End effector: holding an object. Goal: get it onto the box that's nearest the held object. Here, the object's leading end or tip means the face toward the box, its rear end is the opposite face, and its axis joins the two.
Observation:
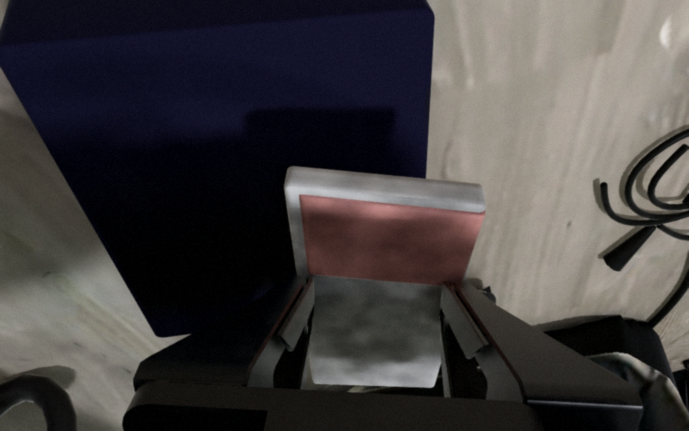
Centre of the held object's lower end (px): (383, 284)
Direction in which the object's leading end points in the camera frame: [0.07, -0.71, 0.70]
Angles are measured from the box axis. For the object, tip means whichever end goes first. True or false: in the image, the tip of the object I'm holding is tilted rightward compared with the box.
True
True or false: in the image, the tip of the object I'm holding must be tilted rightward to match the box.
False
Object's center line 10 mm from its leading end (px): (382, 311)
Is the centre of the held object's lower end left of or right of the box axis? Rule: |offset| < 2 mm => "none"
Right
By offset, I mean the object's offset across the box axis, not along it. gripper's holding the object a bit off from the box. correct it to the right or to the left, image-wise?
to the left
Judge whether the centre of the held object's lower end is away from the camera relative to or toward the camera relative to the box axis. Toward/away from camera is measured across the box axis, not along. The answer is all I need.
Toward
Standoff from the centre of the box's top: 47.6 mm
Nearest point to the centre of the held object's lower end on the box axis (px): (293, 327)
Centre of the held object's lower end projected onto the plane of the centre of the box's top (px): (350, 177)
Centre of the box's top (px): (274, 218)
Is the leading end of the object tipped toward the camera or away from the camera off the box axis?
Away
